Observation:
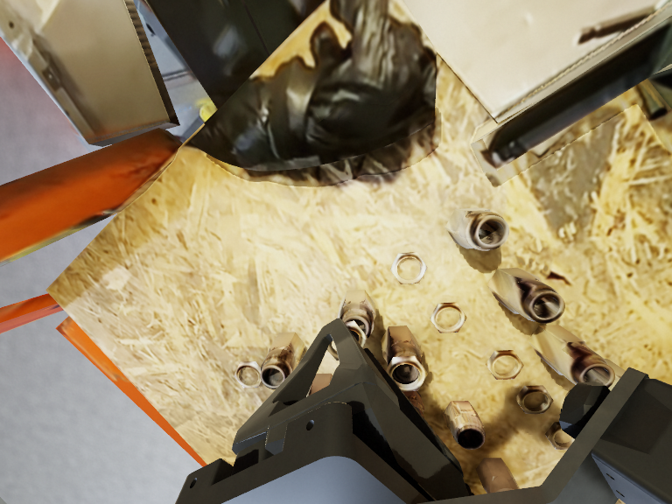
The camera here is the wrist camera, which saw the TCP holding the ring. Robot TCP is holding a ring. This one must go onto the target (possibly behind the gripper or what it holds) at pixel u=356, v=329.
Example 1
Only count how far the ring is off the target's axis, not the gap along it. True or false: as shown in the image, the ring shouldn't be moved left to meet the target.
True
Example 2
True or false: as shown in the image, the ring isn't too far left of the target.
False
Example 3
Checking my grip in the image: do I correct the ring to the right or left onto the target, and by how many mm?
Right, 7 mm
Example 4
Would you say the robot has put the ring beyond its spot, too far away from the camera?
Yes
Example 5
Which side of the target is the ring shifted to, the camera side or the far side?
The far side, 3 mm.
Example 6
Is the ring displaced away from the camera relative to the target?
Yes
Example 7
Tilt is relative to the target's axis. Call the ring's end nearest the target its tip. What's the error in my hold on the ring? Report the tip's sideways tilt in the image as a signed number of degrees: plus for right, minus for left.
-16°
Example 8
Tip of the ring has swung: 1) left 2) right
1
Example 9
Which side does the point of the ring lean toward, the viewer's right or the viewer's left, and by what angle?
The viewer's left, 16°
